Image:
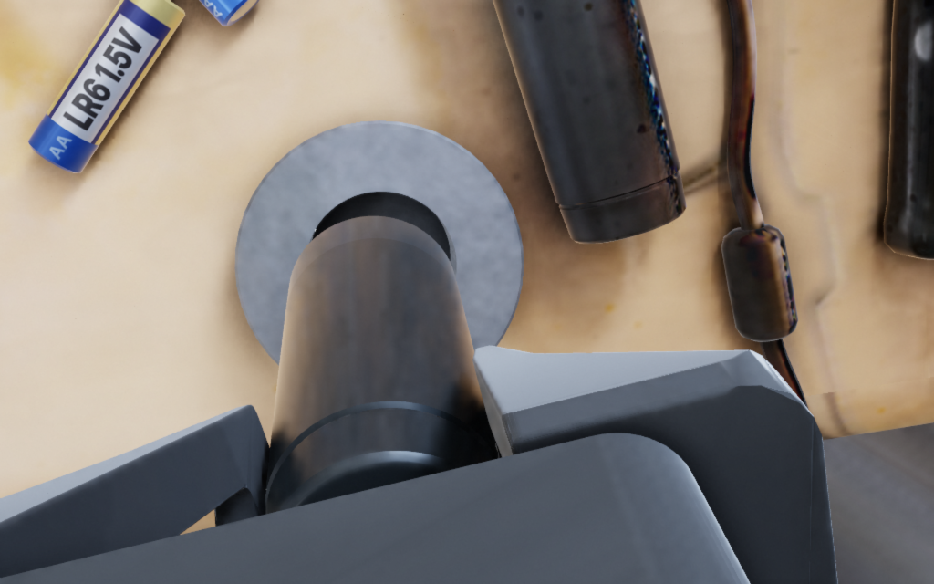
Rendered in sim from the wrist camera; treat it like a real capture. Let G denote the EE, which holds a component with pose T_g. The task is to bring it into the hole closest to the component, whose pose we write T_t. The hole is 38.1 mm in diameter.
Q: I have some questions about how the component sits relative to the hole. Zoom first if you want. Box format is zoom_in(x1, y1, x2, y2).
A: zoom_in(110, 84, 610, 584)
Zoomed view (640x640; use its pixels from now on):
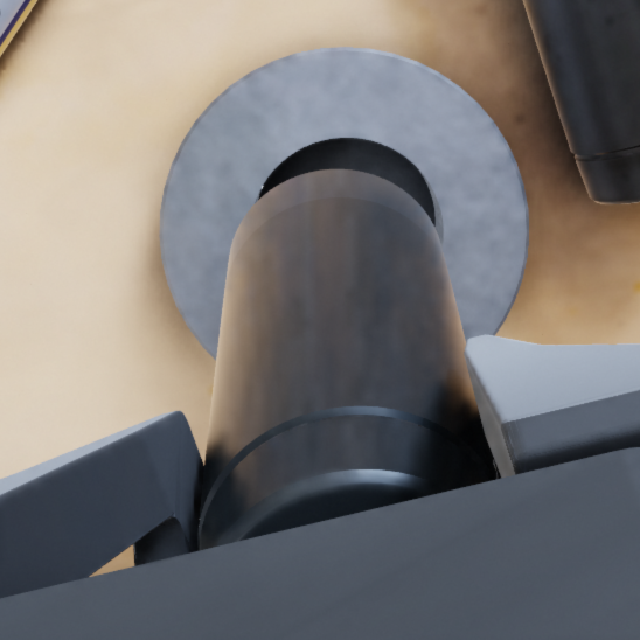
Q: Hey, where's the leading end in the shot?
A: [337, 269]
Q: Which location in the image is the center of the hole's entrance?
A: [347, 234]
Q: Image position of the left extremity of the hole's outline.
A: [249, 236]
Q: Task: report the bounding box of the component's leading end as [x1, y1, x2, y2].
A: [228, 167, 443, 364]
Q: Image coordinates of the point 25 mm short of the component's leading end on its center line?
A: [341, 336]
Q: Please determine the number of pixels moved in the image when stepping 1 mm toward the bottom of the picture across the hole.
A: 5.0
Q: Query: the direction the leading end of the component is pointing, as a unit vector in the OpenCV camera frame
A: [-0.12, -0.39, 0.92]
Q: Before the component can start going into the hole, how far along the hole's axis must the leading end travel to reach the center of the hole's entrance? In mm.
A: Can't tell exactly from nearly end-on: roughly 32 to 57 mm. A side view would help.
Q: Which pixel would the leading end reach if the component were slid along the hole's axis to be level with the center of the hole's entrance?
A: [335, 237]
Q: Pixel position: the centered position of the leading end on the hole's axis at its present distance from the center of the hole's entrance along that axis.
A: [351, 266]
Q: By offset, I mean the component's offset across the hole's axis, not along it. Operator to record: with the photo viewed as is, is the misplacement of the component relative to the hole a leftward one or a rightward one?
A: Leftward
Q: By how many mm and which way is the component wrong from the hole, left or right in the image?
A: 2.3 mm left
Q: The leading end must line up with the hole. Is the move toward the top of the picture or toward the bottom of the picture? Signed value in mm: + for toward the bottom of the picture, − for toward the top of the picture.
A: -0.5
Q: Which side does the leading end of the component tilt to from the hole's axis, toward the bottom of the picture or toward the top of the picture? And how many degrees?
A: Up, 13 degrees
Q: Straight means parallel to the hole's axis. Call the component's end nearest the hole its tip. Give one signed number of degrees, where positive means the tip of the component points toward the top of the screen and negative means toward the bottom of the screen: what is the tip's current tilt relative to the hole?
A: 13
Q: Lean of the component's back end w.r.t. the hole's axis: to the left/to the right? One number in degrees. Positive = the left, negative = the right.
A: -1
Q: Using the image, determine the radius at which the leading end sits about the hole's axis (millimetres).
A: 2.3 mm
